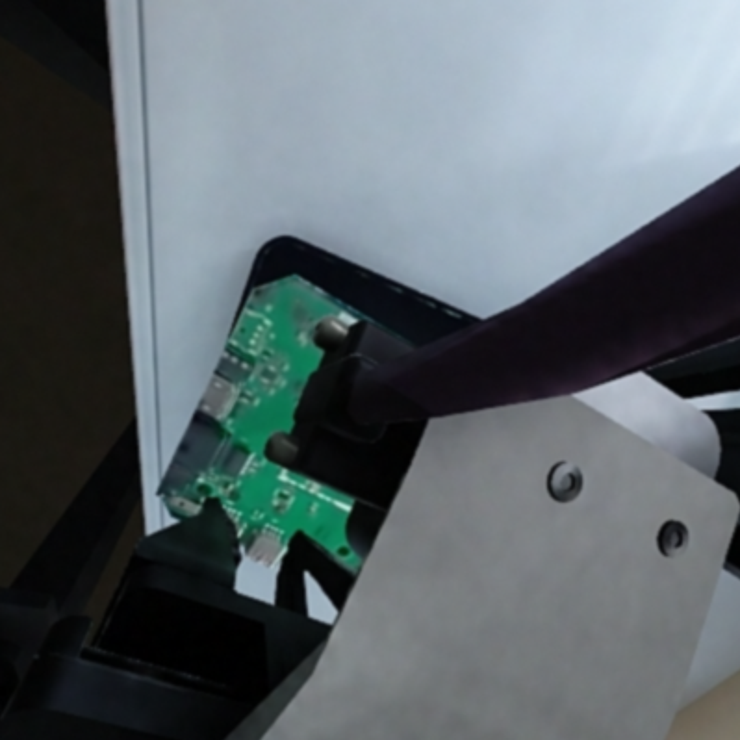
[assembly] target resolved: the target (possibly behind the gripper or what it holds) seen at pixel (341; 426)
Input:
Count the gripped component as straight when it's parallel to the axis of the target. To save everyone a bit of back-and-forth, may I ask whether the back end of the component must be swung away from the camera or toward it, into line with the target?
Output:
Away
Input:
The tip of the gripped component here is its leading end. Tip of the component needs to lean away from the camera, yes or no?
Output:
No
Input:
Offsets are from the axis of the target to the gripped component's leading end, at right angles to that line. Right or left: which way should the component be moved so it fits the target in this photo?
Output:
right
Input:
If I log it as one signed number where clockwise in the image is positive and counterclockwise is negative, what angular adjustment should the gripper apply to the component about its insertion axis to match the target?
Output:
-7°
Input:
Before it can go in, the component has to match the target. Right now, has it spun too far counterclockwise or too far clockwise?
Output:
clockwise
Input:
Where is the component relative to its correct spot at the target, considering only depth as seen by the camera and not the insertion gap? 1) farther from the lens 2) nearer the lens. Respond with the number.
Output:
1
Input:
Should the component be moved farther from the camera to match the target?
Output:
No
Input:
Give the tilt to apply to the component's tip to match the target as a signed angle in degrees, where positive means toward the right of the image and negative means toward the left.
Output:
+7°
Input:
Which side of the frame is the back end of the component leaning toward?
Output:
Right
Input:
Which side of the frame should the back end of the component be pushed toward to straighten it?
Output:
Left
